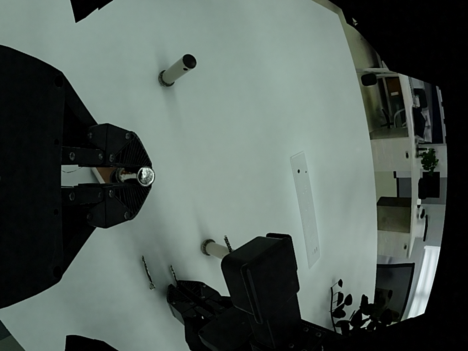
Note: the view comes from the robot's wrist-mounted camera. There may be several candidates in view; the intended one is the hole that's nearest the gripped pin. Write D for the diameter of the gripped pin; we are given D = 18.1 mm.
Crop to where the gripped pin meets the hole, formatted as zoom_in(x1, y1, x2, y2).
zoom_in(70, 120, 170, 220)
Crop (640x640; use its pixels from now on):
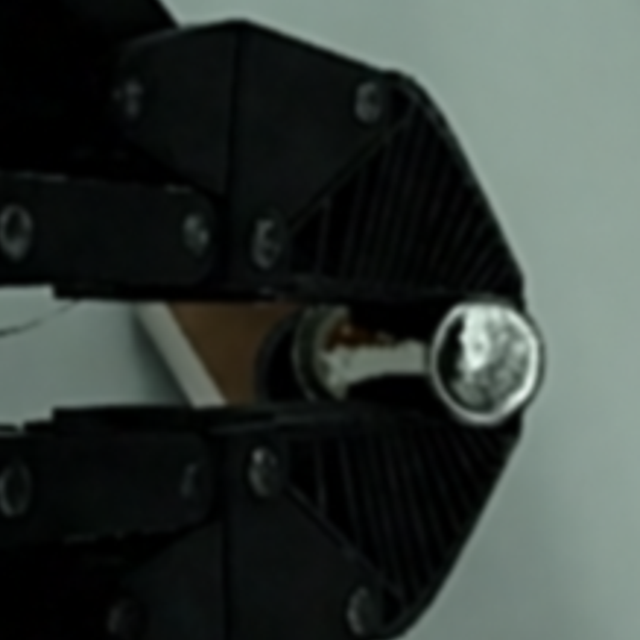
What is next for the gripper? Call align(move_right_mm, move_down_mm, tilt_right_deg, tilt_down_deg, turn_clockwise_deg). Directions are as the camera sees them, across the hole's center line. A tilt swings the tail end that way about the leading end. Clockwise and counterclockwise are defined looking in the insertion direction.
align(4.0, 4.0, 2, -1, 0)
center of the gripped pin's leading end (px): (353, 352)
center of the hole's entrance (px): (323, 378)
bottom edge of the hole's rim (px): (323, 438)
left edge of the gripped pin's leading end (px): (292, 352)
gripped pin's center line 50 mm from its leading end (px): (450, 358)
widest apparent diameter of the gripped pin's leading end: 129 px
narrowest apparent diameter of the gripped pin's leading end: 120 px
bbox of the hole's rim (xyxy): [266, 318, 378, 438]
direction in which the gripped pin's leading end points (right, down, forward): [-0.63, -0.01, 0.78]
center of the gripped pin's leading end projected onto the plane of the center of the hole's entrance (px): (300, 354)
